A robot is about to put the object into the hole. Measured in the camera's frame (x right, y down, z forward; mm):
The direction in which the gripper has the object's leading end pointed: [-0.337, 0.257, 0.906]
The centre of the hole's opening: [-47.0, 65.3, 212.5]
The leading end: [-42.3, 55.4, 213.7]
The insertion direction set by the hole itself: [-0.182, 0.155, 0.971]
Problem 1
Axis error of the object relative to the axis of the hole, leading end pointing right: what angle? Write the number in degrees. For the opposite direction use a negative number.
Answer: -9
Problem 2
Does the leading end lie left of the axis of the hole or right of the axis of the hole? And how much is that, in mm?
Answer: 4.5 mm right
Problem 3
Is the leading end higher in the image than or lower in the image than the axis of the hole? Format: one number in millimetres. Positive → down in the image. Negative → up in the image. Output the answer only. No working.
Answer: -9.9
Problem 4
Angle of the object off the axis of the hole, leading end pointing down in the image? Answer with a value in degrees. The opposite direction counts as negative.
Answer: 6
